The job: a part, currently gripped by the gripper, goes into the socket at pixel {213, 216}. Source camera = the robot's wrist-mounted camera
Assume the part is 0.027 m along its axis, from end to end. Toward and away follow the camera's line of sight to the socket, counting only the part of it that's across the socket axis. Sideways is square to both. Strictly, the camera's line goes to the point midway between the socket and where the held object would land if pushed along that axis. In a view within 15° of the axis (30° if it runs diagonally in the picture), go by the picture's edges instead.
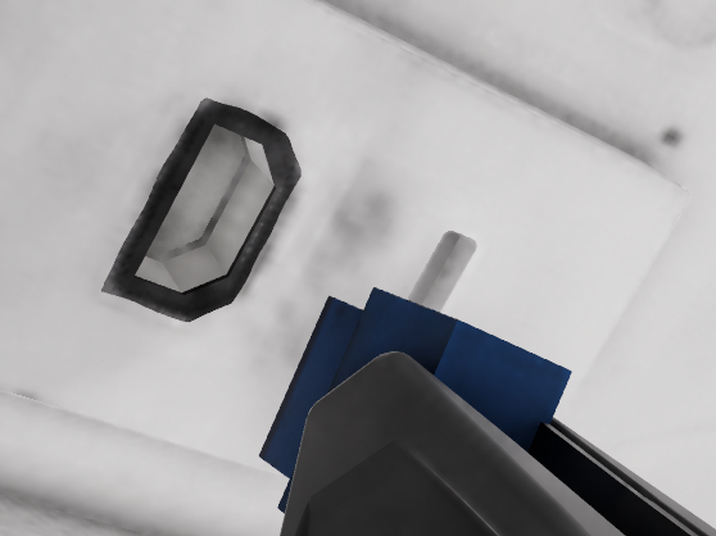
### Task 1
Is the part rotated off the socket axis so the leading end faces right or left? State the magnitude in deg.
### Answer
left, 11 degrees
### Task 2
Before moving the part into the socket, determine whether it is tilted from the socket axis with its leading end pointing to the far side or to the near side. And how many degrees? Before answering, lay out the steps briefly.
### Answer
Leading end at (328, 389)
10 mm back along its center line: (373, 415)
If it were straight, that would be at (367, 442)
The difference has a component of 15.2 px to the near side
At about 8.82 px/mm, that's 15.2 / 8.82 = 1.7 mm
Its back end leans asin(1.7 / 10) = 10° that way, so its leading end points to the far side
Answer: far side, 10 degrees
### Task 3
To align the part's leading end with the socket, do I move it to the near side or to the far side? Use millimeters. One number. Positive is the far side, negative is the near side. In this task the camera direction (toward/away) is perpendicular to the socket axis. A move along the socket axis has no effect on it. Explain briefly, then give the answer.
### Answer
Leading end at (328, 389), socket at (213, 216)
Gap along the axis ≈ 21.1 mm
Pushed straight in, it lands at (258, 296)
Its miss has a component of 90.6 px to the far side
Scale that way ≈ 8.21 px/mm
Offset = 90.6 / 8.21 = 11.0 mm
Answer: -11.0
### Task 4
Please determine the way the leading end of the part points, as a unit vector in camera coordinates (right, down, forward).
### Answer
[-0.42, -0.13, 0.90]
